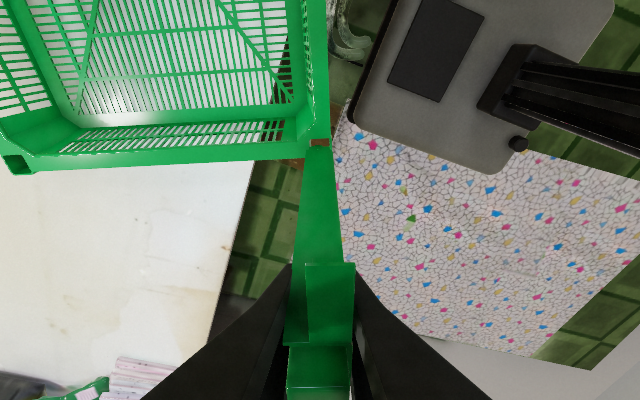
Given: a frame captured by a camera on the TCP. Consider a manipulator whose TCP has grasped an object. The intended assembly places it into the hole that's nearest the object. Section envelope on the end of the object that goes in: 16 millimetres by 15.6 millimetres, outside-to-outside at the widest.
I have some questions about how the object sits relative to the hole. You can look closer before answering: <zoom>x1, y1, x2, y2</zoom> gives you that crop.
<zoom>290, 100, 390, 200</zoom>
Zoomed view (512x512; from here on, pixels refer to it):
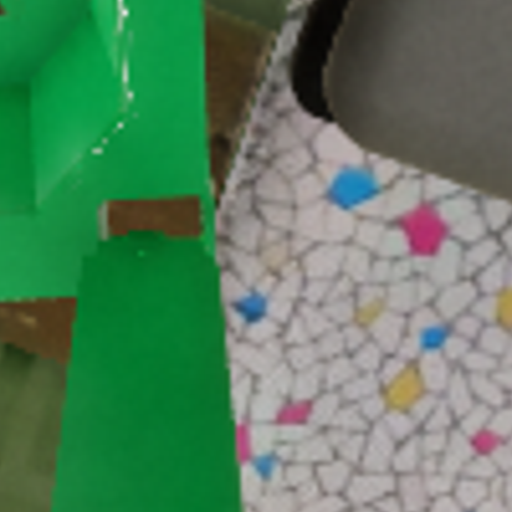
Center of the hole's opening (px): (154, 249)
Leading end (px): (152, 288)
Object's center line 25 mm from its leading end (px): (152, 356)
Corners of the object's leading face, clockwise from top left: (97, 238), (205, 236), (205, 336), (101, 337)
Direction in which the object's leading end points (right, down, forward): [0.00, -0.49, 0.87]
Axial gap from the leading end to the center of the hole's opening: 9.8 mm
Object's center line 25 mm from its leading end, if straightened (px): (152, 354)
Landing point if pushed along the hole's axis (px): (152, 265)
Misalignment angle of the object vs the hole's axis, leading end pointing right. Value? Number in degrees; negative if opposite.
0
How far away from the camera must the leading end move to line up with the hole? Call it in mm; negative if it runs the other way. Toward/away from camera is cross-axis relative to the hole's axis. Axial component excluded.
-2.5
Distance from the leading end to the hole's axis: 2.5 mm
